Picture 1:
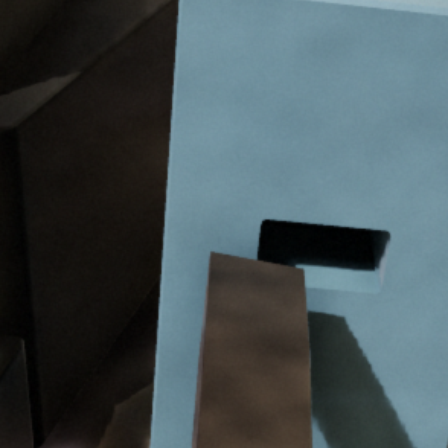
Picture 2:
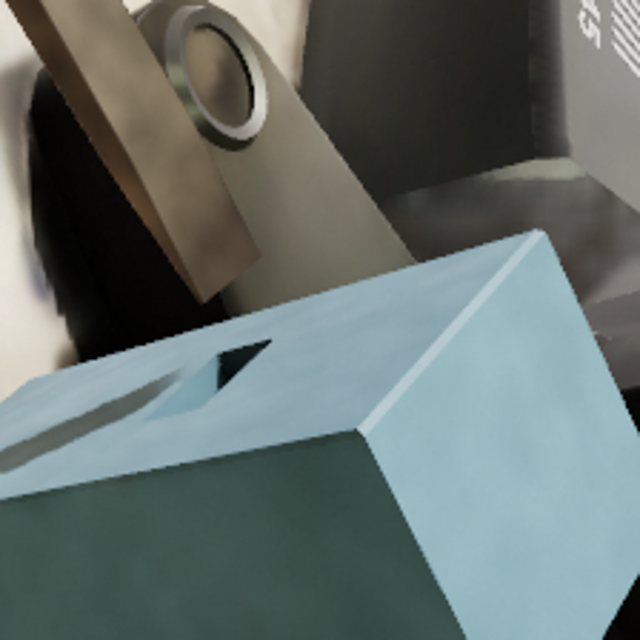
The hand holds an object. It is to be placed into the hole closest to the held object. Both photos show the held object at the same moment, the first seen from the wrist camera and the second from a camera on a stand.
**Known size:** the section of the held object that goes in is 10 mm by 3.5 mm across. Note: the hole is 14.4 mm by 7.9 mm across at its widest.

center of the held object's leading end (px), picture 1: (257, 262)
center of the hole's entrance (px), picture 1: (322, 257)
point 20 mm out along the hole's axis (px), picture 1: (330, 350)
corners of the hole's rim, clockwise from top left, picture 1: (261, 218), (391, 231), (380, 294), (254, 282)
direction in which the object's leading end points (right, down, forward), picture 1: [0.00, -0.57, 0.82]
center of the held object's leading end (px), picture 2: (231, 280)
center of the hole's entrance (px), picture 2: (209, 379)
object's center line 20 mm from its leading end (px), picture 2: (127, 106)
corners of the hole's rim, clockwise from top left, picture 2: (140, 423), (217, 353), (276, 337), (200, 409)
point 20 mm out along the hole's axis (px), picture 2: (114, 200)
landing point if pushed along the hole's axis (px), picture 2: (262, 340)
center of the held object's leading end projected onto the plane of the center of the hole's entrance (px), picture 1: (257, 233)
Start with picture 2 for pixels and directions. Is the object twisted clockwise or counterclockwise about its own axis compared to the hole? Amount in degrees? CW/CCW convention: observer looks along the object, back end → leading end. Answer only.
6° clockwise
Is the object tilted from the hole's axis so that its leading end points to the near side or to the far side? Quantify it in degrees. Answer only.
3° to the near side
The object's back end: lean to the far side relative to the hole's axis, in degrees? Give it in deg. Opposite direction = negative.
3
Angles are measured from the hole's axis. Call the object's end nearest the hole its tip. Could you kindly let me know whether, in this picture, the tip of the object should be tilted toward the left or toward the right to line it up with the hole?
The tip should be tilted toward the left.
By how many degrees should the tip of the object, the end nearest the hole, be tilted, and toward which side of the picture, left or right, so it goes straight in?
3° to the left
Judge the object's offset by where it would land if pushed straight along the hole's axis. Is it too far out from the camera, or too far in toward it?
Too far out from the camera, 4.2 mm.
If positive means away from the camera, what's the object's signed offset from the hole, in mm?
+4.2 mm
